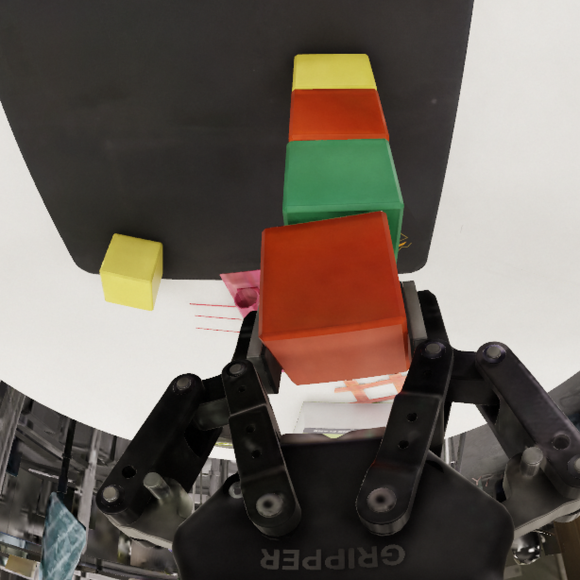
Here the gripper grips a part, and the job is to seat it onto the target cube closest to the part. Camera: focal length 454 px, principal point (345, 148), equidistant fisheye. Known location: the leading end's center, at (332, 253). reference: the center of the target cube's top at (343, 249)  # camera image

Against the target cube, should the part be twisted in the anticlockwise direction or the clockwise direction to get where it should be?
clockwise

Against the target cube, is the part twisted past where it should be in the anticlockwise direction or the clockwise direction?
anticlockwise

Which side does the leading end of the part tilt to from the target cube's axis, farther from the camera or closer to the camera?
Closer

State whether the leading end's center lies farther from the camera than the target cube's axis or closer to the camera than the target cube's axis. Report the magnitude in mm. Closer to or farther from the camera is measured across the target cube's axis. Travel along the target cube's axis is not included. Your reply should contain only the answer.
0 mm

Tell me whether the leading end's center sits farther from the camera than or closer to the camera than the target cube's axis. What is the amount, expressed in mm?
0 mm

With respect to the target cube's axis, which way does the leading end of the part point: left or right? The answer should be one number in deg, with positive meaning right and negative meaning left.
0

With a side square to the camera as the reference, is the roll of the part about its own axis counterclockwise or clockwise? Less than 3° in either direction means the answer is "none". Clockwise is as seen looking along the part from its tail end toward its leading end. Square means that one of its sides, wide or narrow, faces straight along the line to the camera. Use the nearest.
Counterclockwise

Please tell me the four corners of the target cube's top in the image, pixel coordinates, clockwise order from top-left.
(283, 211), (403, 206), (393, 279), (292, 284)

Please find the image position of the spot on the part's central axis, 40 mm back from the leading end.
(339, 336)

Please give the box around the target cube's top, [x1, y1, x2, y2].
[283, 206, 403, 284]

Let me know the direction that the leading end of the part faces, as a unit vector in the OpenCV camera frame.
[-0.08, -0.65, 0.75]

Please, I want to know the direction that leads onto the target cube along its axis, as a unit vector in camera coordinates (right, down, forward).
[-0.07, -0.59, 0.81]

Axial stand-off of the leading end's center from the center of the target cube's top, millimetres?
2 mm

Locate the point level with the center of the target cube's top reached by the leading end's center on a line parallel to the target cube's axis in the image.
(332, 249)

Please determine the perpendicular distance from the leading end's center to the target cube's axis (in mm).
5 mm
